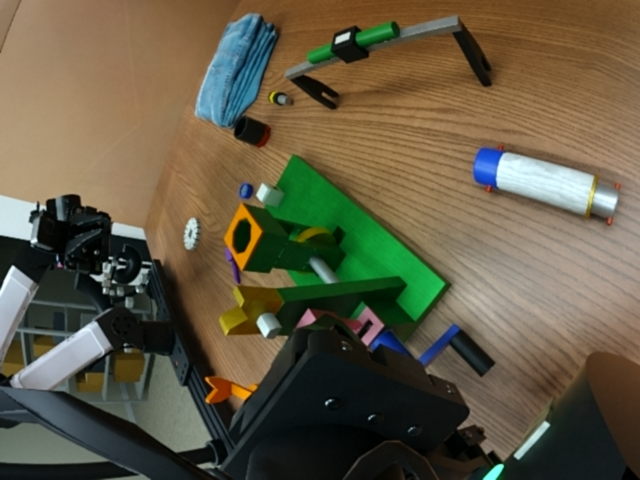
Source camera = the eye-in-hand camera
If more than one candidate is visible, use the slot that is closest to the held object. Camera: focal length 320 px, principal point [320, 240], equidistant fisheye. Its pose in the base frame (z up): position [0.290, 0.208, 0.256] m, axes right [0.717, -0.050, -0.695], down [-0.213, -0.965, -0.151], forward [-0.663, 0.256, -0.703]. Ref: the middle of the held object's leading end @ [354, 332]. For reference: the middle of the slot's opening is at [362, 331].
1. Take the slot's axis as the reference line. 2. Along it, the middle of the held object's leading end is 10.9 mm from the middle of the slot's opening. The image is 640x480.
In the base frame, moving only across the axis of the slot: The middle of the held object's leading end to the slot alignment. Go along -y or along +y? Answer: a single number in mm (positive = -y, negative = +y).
-0.1
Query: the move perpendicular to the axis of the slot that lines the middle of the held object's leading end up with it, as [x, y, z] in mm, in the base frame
[-0.5, 0.1, 0.0]
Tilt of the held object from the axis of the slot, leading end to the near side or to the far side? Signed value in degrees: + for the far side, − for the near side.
-2
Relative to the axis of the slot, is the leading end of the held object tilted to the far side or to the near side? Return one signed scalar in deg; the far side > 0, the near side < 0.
-2
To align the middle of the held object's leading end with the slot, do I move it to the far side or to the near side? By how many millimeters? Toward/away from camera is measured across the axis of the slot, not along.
0.5 mm to the far side
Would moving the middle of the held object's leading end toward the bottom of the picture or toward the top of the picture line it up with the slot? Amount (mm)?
0.1 mm up
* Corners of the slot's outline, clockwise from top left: [368, 318], [373, 323], [357, 343], [352, 338]
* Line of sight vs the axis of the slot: 37°
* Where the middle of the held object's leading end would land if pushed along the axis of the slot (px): [363, 331]
